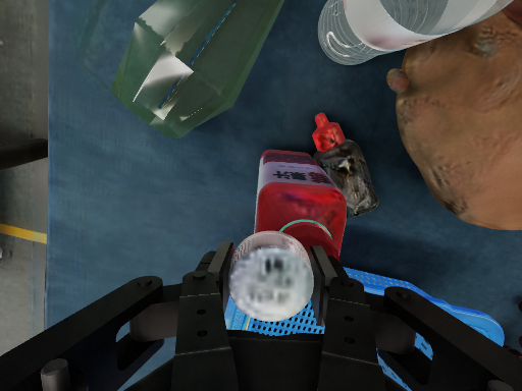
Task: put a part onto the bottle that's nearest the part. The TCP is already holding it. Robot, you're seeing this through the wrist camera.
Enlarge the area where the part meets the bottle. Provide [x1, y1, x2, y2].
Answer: [110, 131, 370, 391]
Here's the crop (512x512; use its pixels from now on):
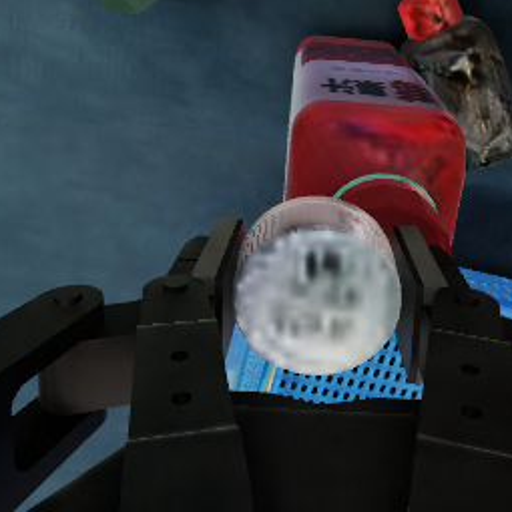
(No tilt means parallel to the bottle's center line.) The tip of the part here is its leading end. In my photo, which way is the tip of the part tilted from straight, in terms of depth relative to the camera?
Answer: Away from the camera
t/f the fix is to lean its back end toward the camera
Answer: false
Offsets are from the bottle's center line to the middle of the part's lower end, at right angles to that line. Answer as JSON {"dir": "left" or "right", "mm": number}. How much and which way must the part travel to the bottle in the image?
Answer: {"dir": "right", "mm": 19.3}
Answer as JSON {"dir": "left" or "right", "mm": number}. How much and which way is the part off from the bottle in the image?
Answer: {"dir": "left", "mm": 19.3}
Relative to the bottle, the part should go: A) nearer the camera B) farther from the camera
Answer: B
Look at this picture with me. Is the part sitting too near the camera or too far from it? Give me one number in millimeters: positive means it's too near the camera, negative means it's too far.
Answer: +5.0 mm
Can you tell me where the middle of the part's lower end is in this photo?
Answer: [315, 268]
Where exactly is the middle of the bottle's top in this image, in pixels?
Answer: [389, 263]
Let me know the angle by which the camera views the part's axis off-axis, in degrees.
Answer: 29 degrees
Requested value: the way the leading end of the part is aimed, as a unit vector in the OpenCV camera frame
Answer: [0.02, -0.26, 0.97]
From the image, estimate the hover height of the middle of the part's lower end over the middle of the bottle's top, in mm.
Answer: 5.8 mm
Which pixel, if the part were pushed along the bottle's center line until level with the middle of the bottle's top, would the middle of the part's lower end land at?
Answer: [315, 256]
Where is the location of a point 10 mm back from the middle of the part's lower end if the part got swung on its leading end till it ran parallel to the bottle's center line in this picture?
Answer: [316, 291]
